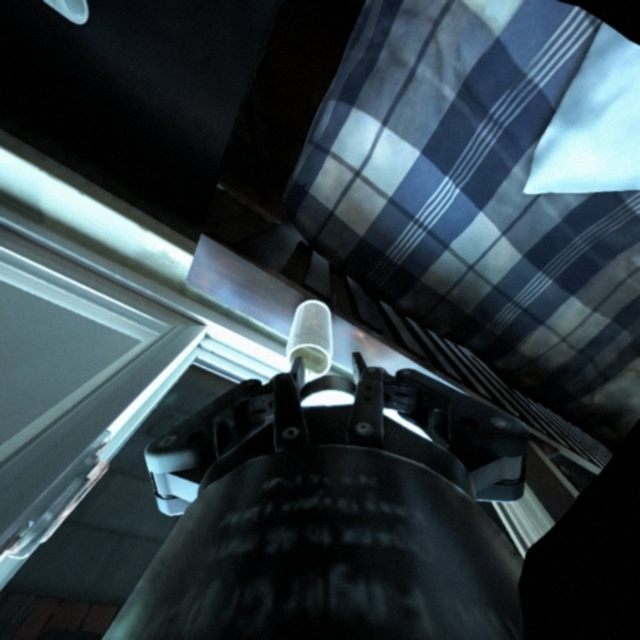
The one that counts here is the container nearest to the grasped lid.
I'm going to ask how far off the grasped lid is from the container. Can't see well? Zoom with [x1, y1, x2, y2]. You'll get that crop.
[260, 280, 430, 450]
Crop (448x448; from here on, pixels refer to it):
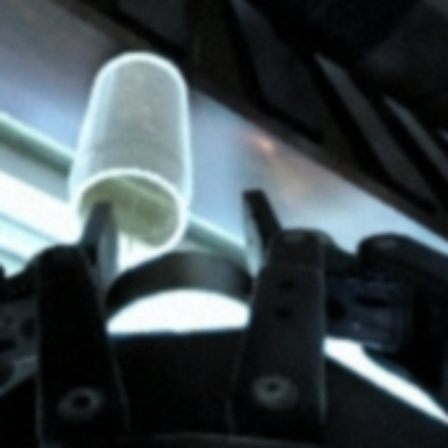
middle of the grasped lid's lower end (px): (184, 313)
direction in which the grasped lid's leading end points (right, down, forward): [0.01, -0.44, 0.90]
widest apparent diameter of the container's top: 119 px
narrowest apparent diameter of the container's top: 91 px
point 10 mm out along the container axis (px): (126, 238)
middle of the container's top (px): (128, 216)
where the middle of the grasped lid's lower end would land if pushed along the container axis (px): (181, 224)
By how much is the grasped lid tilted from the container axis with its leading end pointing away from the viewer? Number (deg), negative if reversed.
3
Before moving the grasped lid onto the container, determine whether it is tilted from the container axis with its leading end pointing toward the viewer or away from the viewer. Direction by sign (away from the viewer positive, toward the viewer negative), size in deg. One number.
3
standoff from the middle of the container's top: 34.9 mm
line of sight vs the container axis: 41 deg
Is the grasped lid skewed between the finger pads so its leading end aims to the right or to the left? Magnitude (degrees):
Hard to tell from this view: probably between 19 deg left and 16 deg right. I'd look again from closer, or from another side.
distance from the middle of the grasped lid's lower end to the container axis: 17.5 mm
